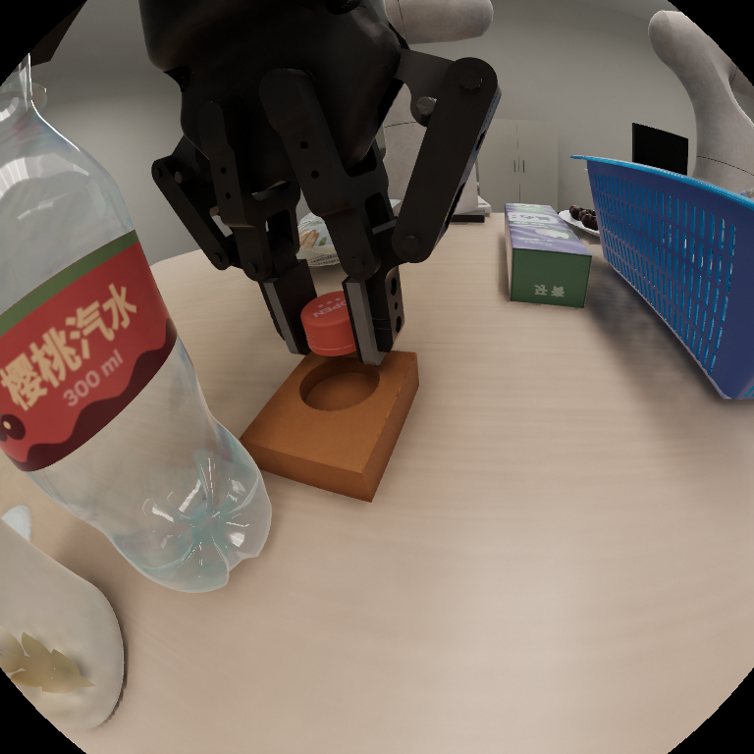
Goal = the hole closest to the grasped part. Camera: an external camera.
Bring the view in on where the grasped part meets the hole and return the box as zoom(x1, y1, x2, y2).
zoom(270, 270, 430, 430)
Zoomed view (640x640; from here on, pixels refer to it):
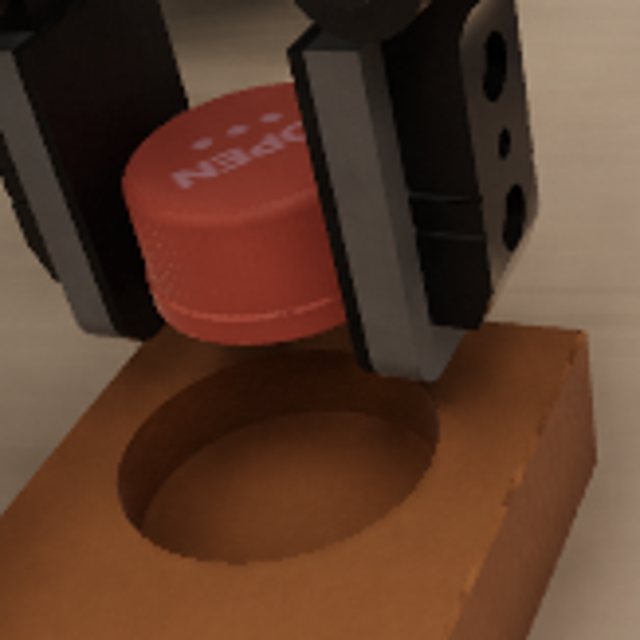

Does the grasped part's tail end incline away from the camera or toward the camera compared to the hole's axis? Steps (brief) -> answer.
If it were straight, the grasped part would be seen about 60° from end-on
It's seen about 58° from end-on
Its tail end leans 60 - 58 = 2° toward the camera, so its leading end points away from the camera
So: toward

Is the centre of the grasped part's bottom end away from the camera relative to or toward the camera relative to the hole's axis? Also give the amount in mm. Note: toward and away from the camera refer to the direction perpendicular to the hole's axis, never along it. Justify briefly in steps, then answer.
Leading end at x=284, y=262, hole at x=275, y=446
Gap along the axis ≈ 14.5 mm
Pushed straight in, it lands at x=310, y=370
Its miss has a component of 65.1 px away from the camera
Scale that way ≈ 5.37 px/mm
Offset = 65.1 / 5.37 = 12.1 mm
So: 12.1 mm away

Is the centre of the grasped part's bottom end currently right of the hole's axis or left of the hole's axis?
right

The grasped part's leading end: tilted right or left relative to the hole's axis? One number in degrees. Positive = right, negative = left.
1

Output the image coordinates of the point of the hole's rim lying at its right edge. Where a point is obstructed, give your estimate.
x=434, y=405

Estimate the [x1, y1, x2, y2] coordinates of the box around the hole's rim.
[117, 350, 438, 563]

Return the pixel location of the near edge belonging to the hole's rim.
x=300, y=555
